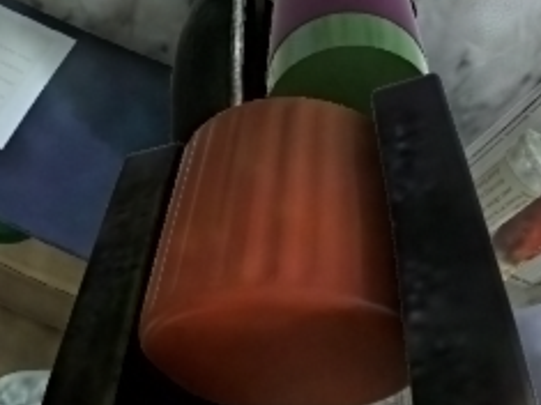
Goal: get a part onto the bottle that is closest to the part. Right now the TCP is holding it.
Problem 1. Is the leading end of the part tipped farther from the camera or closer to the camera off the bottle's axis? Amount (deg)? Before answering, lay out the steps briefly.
Leading end at (294, 183)
20 mm back along its center line: (285, 353)
If it were straight, that would be at (289, 351)
The difference has a component of 2.4 px farther from the camera
At about 5.41 px/mm, that's 2.4 / 5.41 = 0.4 mm
Its back end leans asin(0.4 / 20) = 1° that way, so its leading end points closer to the camera
Final answer: 1° closer

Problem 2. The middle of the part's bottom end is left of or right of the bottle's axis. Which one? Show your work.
Leading end at (294, 183), bottle at (351, 118)
Gap along the axis ≈ 10.2 mm
Pushed straight on, it lands at (296, 123)
Its miss has a component of 54.7 px left
Scale that way ≈ 8.42 px/mm
Offset = 54.7 / 8.42 = 6.5 mm
Final answer: Left
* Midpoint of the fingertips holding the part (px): (304, 181)
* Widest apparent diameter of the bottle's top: 172 px
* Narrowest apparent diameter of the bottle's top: 133 px
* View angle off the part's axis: 47°
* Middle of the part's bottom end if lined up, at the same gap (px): (356, 178)
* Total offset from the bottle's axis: 6.5 mm
